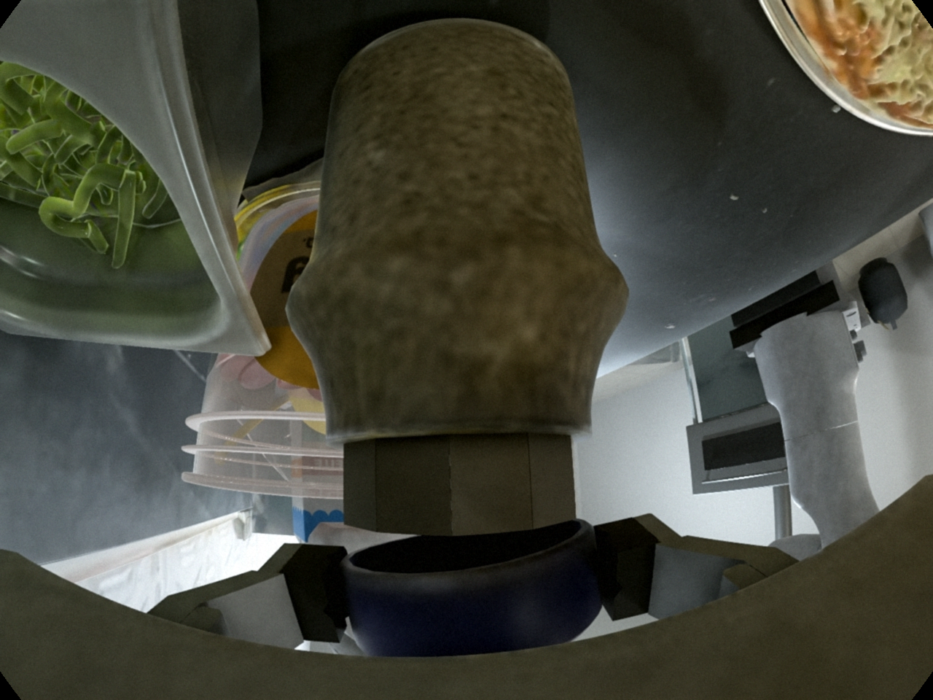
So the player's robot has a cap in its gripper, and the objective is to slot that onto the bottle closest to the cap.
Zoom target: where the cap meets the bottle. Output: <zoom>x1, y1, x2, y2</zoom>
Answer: <zoom>290, 230, 760, 700</zoom>
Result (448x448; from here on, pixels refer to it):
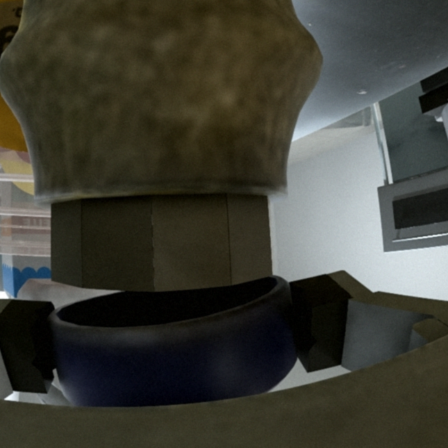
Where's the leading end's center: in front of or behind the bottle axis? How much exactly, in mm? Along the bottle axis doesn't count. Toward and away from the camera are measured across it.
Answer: Unclear from this view: somewhere between 2.0 mm behind and 12.0 mm behind. I'd look again from closer, or from another side.
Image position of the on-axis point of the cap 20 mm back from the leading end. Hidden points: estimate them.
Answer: (180, 373)
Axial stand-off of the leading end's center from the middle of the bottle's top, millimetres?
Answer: 5.7 mm
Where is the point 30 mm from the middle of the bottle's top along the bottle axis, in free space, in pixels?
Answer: (168, 395)
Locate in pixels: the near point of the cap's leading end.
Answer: (168, 326)
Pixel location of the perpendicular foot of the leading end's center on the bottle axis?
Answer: (164, 300)
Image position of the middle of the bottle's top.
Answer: (164, 276)
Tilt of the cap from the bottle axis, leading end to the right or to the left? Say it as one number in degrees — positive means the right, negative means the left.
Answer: -6.9
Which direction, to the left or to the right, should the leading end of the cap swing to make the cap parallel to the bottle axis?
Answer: right
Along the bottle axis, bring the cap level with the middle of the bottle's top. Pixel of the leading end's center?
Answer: (166, 275)
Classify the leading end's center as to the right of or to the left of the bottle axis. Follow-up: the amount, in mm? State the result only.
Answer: right, 0.5 mm
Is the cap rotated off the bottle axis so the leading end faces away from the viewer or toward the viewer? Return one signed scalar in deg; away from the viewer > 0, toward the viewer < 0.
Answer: -0.8
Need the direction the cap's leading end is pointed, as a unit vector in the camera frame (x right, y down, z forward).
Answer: [-0.15, -0.94, 0.31]
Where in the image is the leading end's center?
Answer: (167, 298)
